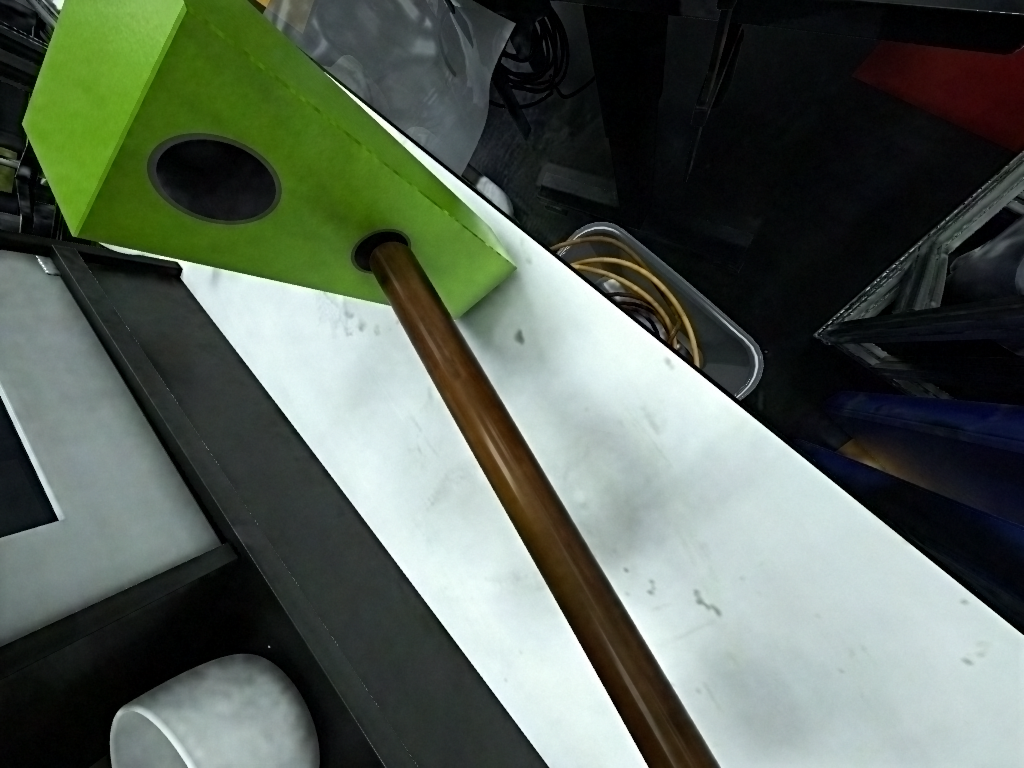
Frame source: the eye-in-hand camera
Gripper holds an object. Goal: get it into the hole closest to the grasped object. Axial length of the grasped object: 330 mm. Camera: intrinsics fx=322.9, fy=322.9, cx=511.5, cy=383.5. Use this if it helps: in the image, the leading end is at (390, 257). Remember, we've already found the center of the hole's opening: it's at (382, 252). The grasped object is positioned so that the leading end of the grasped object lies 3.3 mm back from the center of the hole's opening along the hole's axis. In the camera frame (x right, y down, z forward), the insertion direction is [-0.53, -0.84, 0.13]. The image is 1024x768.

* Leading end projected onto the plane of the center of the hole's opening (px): (386, 250)
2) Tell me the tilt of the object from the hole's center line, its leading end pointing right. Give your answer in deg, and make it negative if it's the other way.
1
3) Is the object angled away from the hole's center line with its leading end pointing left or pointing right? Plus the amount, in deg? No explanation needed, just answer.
Right, 1 degree
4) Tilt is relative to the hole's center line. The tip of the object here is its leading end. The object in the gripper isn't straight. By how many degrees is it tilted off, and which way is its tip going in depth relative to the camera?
13°, tip away from the camera
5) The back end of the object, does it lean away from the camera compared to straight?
No
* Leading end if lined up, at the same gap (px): (386, 259)
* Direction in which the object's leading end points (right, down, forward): [-0.51, -0.79, 0.35]
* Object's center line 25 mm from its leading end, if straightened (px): (423, 313)
